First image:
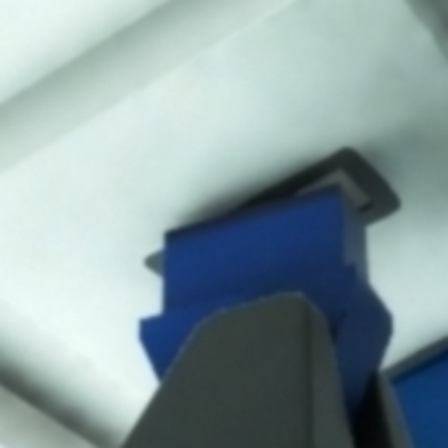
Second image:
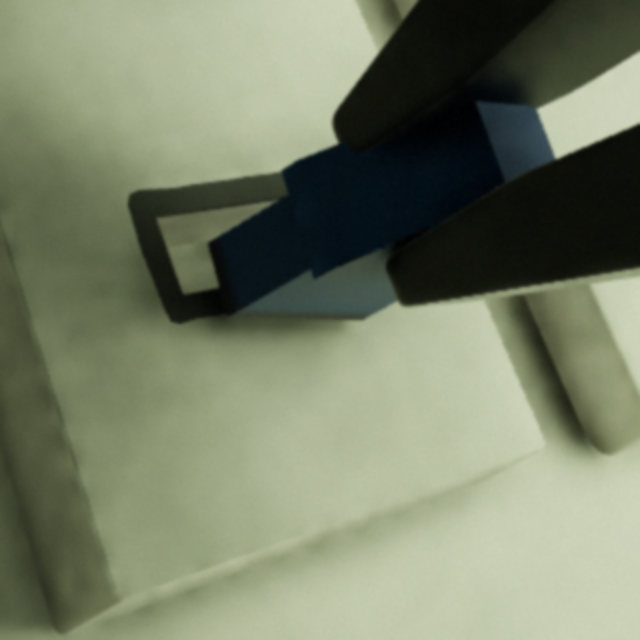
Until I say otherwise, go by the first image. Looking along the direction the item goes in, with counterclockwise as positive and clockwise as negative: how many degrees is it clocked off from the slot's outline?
-6°
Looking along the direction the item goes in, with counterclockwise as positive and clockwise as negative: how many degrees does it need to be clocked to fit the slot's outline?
6°
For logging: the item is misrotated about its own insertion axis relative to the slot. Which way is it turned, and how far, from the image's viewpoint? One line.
clockwise 6 degrees
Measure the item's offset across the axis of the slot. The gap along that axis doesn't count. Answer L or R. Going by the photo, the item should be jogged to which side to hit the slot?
R
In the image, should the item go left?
No
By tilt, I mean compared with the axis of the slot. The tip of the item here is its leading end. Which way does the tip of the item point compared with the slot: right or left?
Right
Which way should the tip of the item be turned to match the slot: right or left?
Left
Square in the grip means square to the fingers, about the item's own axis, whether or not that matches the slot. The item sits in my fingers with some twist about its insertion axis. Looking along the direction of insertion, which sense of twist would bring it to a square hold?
Counterclockwise
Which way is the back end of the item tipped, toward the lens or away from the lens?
Away from the lens
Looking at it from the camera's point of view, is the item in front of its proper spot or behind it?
front
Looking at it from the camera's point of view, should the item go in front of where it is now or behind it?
behind
